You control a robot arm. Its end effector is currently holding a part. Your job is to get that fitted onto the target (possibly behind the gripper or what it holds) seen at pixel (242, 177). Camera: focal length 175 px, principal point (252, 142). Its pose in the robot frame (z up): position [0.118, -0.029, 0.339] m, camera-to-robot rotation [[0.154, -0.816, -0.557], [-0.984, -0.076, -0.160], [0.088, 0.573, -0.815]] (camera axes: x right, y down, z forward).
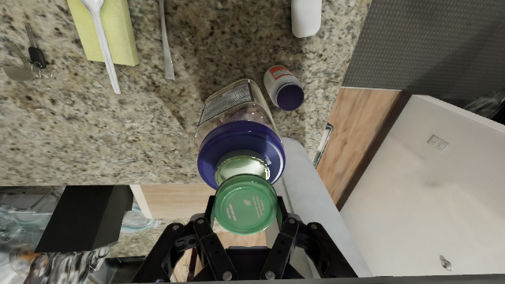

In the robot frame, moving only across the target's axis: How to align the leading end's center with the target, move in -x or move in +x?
+x
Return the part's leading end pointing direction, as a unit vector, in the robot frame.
[-0.31, -0.08, -0.95]
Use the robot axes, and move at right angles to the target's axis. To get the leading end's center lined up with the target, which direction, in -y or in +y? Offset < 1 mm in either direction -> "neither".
+y
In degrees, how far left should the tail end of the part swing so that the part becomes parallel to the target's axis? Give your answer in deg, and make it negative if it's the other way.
-2
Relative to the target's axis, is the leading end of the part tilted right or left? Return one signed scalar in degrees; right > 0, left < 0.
+2
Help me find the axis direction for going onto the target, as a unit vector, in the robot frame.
[0.00, 0.00, -1.00]
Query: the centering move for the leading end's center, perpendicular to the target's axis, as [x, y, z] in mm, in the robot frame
[11.7, 4.2, 0.0]
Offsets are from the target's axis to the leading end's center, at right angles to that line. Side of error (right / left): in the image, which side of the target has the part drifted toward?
Right
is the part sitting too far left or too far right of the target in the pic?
too far right
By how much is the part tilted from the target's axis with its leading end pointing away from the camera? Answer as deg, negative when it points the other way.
+19
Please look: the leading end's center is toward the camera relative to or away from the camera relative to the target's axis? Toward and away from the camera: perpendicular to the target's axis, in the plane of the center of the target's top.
away
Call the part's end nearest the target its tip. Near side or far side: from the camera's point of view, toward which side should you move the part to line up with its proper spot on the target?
Near side
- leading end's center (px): (245, 201)
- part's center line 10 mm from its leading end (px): (246, 207)
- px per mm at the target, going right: 0.8
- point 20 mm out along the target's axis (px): (243, 190)
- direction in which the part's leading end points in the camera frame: [-0.05, -0.28, 0.96]
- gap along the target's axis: 25.8 mm
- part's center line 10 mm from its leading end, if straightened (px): (246, 209)
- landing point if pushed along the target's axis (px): (244, 184)
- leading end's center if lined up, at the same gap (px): (243, 194)
